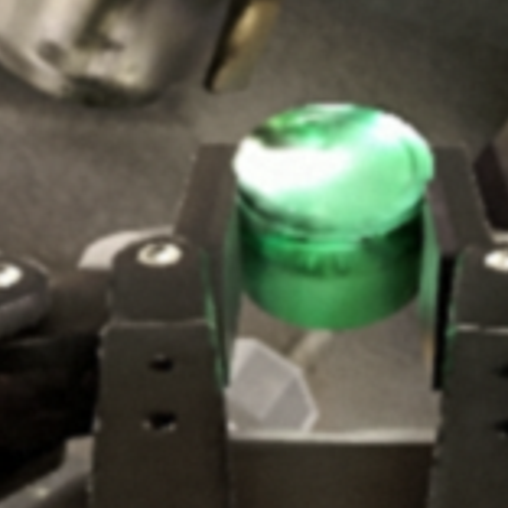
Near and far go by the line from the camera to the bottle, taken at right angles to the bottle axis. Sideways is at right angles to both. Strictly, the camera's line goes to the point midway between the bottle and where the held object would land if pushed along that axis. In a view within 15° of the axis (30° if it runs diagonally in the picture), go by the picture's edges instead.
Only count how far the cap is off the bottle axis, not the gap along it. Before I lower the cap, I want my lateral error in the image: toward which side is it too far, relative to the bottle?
The left.
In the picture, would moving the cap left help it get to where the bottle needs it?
No
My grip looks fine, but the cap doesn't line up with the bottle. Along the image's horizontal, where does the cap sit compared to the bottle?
To the left of it.
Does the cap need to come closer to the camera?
Yes.
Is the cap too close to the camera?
No.
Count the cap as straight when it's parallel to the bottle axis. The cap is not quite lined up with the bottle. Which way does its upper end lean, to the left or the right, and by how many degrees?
To the left, 25°
